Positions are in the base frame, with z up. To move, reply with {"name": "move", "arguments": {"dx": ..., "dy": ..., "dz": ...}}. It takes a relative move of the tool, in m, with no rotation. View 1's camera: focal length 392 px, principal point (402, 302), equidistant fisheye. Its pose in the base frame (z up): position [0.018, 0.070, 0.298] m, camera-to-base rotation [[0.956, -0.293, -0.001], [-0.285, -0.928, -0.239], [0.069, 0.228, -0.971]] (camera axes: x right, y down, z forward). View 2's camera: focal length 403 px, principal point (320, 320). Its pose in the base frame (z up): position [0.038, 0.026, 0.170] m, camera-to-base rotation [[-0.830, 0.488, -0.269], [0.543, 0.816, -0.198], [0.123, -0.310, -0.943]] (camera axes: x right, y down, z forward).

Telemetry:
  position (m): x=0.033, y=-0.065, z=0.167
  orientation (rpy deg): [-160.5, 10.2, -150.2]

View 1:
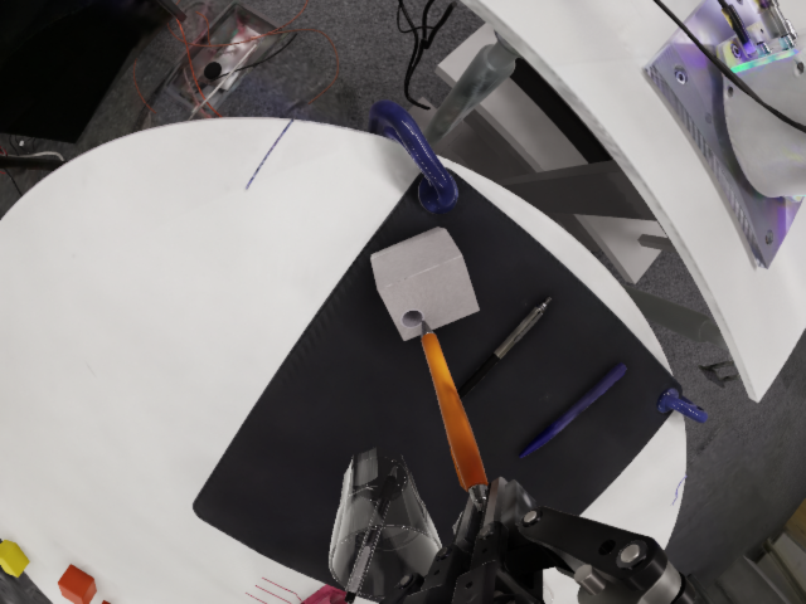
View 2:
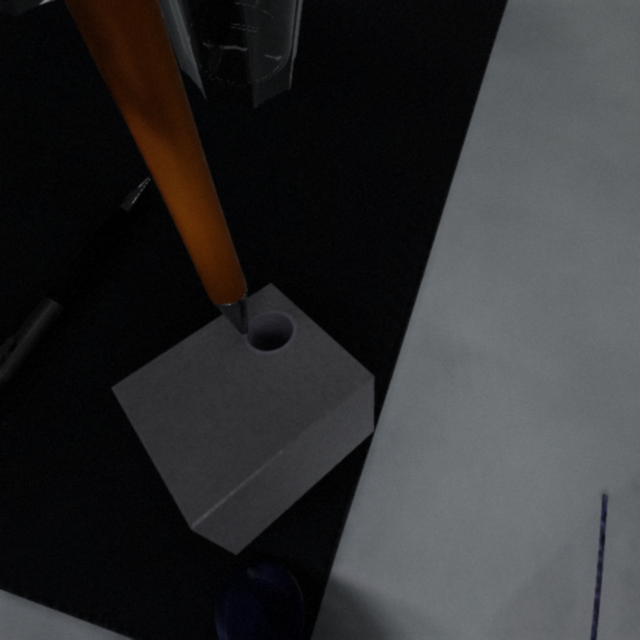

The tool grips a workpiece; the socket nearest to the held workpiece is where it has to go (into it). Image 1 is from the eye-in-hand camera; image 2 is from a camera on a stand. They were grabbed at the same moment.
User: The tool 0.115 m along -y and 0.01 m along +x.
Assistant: {"name": "move", "arguments": {"dx": 0.010, "dy": -0.115, "dz": 0.000}}
